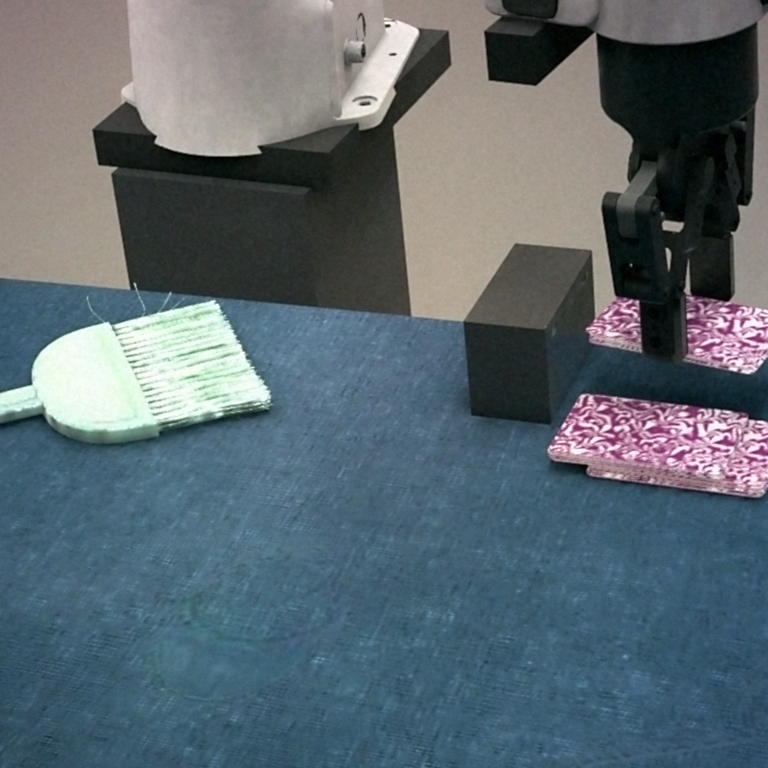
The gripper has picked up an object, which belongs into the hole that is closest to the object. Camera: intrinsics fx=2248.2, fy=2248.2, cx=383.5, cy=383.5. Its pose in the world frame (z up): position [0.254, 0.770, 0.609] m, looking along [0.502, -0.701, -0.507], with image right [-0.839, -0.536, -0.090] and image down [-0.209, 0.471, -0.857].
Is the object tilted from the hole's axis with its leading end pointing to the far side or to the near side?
Far side
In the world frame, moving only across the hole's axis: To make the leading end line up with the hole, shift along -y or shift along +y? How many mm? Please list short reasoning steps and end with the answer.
Move toward the bottom of the picture ≈ -2.0 mm, along [-0.10, 0.49, -0.87]
Move to the far side ≈ -1.7 mm, along [0.18, -0.85, -0.50]
y: -2.0 × 0.49 + -1.7 × -0.85 = 0.5 mm
Final answer: +y, 0.5 mm
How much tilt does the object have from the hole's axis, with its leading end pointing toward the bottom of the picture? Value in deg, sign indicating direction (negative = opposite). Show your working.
Leading end at (605, 310)
50 mm back along its center line: (696, 328)
If it were straight, that would be at (701, 319)
The difference has a component of 9.0 px toward the bottom of the picture
At about 1.98 px/mm, that's 9.0 / 1.98 = 4.5 mm
Its rear end leans asin(4.5 / 50) = 5° that way, so its leading end points toward the top of the picture
Final answer: -5
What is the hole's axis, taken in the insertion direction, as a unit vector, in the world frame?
[0.98, 0.21, 0.00]
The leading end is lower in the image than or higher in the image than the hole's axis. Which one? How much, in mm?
Lower, 2.0 mm
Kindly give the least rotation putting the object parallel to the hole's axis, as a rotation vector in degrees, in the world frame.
[0, 1, 8]
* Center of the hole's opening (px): (570, 303)
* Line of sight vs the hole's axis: 74 deg
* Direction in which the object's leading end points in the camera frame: [-0.88, -0.20, 0.44]
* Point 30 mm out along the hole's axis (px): (626, 308)
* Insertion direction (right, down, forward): [-0.93, -0.11, 0.35]
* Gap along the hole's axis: 18.8 mm
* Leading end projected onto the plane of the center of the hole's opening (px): (570, 306)
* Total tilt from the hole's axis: 8 deg
